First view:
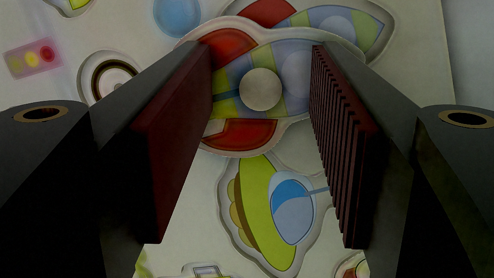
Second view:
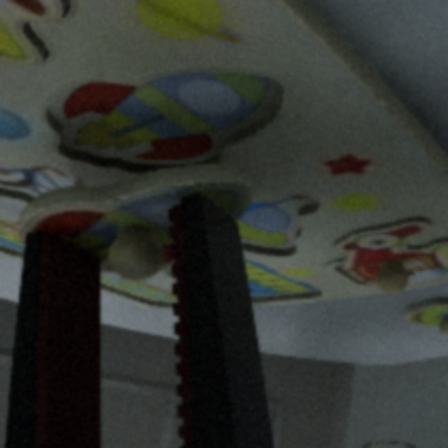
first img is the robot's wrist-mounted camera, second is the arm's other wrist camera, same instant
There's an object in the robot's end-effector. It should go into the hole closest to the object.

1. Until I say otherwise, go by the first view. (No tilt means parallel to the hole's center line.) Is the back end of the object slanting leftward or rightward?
It slants rightward.
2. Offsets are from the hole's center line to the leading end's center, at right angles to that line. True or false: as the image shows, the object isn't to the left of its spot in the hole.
False
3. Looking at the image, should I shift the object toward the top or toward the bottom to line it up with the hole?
Shift it toward the top of the image.
